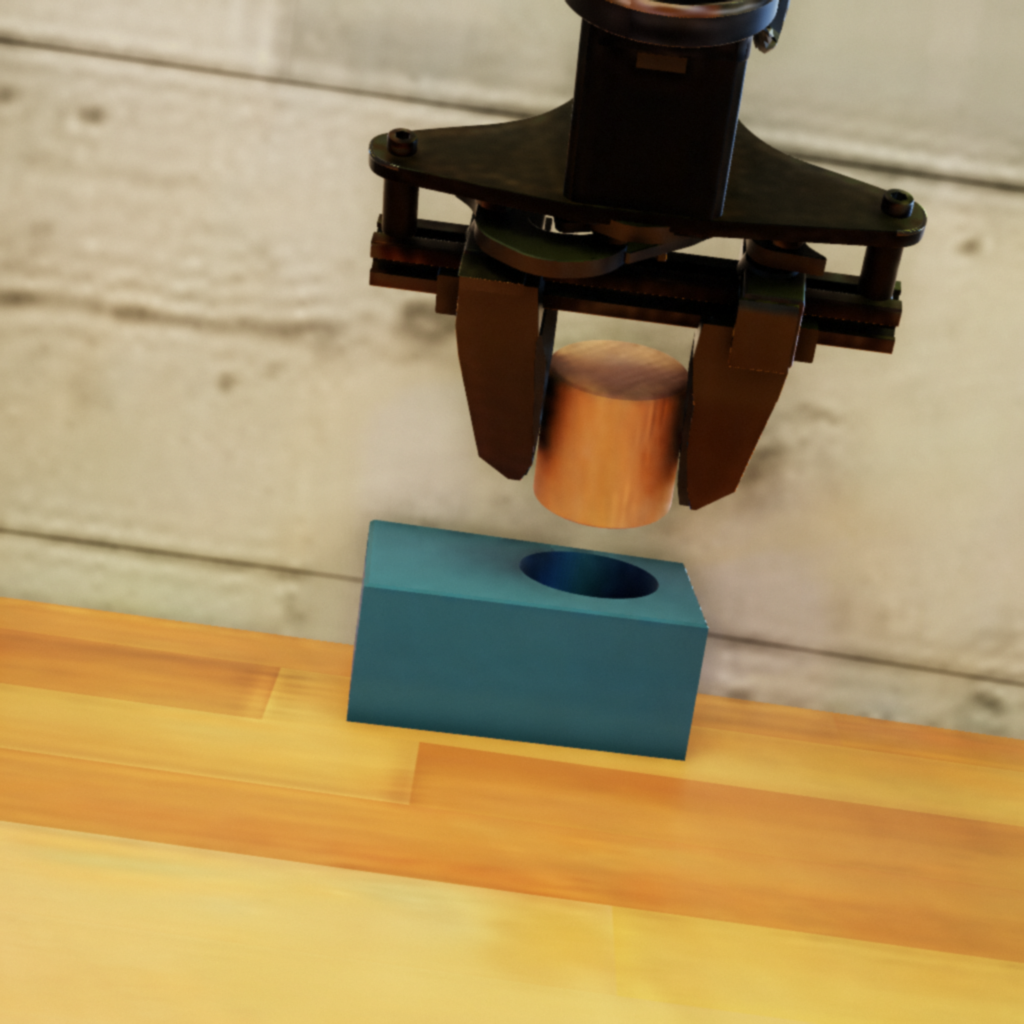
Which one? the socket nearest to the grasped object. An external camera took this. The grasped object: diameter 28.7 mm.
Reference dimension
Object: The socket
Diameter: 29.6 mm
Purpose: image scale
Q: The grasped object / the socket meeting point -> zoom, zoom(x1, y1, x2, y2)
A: zoom(410, 330, 810, 730)
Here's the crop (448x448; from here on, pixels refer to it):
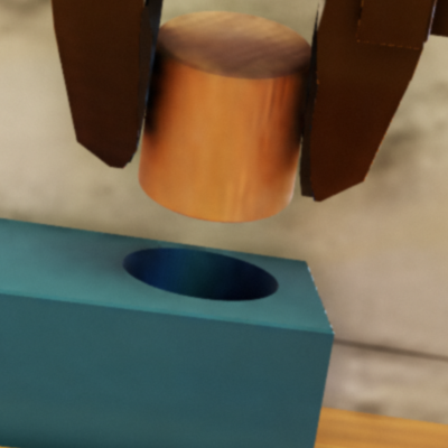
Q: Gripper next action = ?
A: Tilt the grasped object's back end 12 degrees away from the camera, pivoting on its bottom. Shift the grasped object 3 mm away from the camera. Then push it straight in.
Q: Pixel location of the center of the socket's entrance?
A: (200, 273)
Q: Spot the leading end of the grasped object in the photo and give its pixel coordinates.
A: (215, 186)
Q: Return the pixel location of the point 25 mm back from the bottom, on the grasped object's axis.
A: (231, 63)
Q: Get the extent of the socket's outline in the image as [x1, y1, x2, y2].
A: [122, 248, 278, 300]
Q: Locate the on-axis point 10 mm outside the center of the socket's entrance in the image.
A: (208, 223)
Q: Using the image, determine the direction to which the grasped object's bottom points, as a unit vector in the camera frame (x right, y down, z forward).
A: [-0.10, 0.88, 0.47]
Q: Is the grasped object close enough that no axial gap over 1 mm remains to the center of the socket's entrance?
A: No
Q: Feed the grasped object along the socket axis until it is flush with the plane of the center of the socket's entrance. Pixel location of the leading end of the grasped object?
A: (200, 278)
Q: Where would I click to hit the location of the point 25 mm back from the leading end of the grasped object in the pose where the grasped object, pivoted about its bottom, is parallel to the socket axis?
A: (236, 55)
